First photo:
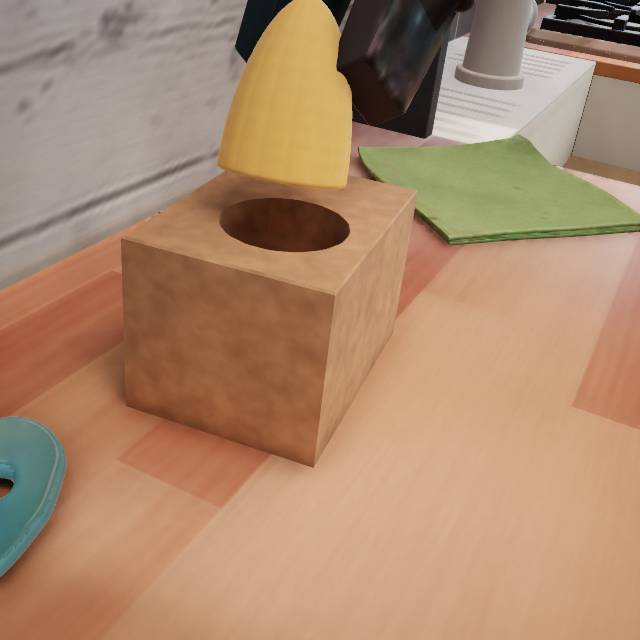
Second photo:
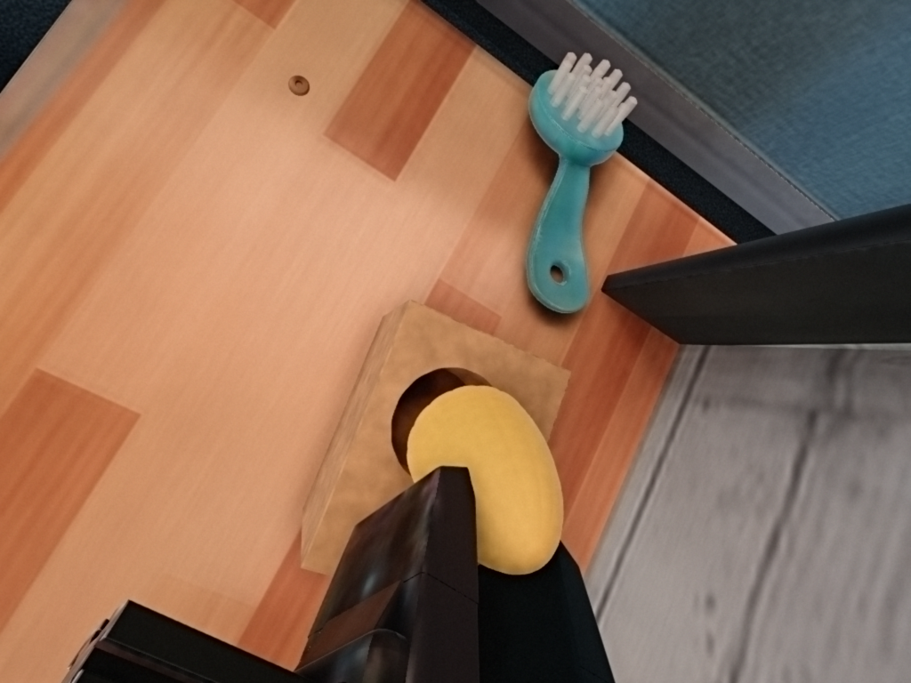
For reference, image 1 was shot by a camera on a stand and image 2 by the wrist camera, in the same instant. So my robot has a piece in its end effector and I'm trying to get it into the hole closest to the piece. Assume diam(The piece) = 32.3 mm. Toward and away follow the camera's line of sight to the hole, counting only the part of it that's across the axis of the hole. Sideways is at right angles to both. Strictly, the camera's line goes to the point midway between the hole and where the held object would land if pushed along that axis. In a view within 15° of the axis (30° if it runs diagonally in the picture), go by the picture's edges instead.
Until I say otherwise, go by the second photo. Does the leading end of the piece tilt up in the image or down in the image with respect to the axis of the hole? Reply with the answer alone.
Up

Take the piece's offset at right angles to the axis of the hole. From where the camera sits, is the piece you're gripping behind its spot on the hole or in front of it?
Behind

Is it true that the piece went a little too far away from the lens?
Yes

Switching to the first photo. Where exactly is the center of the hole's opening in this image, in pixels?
[285, 223]

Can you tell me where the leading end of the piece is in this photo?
[281, 177]

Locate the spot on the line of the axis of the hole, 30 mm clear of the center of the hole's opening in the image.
[294, 105]

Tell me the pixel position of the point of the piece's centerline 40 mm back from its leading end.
[307, 8]

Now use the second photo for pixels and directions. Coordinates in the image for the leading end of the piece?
[471, 446]

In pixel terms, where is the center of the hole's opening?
[451, 428]

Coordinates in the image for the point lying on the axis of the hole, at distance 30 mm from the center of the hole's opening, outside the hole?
[493, 446]

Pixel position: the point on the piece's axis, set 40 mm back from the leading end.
[529, 546]

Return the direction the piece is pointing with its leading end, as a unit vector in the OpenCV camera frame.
[-0.22, -0.21, 0.95]

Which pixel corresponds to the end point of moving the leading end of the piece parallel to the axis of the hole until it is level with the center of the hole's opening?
[457, 439]

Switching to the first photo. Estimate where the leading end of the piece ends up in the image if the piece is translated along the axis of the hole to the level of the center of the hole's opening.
[278, 217]

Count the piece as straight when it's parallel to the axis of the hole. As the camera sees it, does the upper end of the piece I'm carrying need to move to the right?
No

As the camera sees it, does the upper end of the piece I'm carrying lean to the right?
Yes
